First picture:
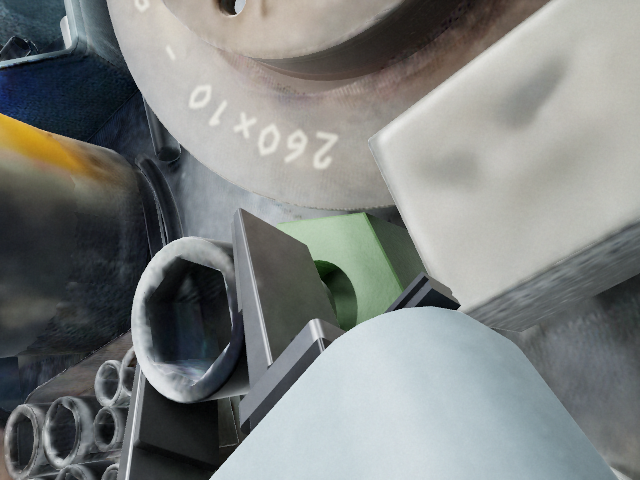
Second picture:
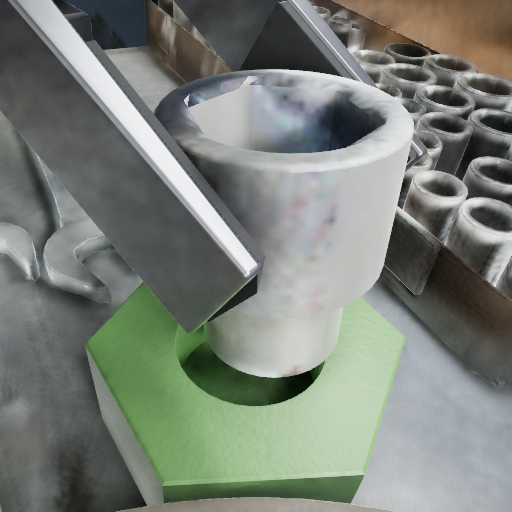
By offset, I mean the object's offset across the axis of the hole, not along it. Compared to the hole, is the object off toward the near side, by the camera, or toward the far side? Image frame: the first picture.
Toward the far side, 5.5 mm.
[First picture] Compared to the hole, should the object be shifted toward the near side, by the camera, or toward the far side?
Toward the near side, 5.5 mm.
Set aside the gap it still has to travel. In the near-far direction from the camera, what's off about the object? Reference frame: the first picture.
It's too far from the camera.
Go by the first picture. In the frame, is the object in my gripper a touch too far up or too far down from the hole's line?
down
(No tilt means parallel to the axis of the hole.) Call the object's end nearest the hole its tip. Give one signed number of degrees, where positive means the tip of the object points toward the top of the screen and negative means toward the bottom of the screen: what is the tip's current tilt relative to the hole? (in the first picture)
4
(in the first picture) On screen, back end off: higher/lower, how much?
Lower, 4°
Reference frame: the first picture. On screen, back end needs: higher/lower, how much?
Higher, 4°
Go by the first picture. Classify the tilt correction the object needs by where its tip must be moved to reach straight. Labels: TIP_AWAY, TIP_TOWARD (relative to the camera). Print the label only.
TIP_TOWARD
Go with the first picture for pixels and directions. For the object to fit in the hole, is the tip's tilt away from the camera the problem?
Yes
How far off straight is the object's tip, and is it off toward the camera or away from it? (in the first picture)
3°, away from the camera
